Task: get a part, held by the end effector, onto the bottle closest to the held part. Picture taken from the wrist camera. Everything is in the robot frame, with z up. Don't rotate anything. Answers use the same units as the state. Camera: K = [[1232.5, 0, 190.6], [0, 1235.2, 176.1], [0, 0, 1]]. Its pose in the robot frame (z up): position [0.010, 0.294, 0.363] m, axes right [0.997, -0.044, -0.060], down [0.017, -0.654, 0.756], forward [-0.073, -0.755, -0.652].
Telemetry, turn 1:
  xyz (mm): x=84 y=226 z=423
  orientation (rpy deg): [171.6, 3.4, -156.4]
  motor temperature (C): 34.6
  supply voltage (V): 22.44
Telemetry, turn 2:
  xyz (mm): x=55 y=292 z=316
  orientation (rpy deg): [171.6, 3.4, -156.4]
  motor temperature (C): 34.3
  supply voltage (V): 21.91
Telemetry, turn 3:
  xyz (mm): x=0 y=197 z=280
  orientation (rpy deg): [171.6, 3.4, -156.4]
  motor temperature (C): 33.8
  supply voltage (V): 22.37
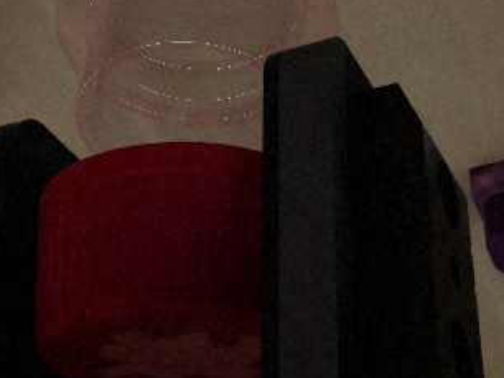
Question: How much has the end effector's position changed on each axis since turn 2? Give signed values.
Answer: x=-55 y=-95 z=-36

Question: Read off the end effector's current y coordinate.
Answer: 197 mm

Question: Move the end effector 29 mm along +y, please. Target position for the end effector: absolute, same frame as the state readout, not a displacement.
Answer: x=0 y=226 z=280

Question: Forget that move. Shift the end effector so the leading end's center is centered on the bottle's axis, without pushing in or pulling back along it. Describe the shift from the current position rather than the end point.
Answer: x=0 y=0 z=0
